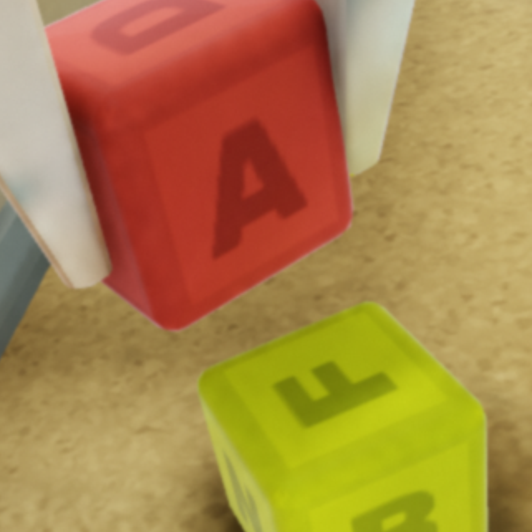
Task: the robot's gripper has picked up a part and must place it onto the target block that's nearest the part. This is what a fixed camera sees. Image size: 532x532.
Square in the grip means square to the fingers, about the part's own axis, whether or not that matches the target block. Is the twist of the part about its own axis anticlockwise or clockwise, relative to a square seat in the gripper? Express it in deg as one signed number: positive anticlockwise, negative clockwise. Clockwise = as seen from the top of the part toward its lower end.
12

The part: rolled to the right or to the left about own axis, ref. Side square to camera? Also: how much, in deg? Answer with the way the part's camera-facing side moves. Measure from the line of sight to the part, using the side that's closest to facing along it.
27° right

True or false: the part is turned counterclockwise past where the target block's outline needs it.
True

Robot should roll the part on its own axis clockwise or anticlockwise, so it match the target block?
clockwise

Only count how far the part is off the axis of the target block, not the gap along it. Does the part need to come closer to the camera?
Yes.

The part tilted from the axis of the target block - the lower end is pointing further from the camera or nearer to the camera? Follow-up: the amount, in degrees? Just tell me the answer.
0°

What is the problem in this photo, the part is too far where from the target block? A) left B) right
A

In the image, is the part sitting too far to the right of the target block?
No

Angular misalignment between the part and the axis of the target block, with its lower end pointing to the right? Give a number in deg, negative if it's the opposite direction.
0
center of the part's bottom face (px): (204, 245)
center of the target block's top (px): (329, 384)
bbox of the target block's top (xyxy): [194, 292, 484, 494]
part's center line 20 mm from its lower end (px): (174, 124)

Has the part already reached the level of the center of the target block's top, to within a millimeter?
no
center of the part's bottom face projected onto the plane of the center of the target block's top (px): (227, 340)
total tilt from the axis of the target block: 0°
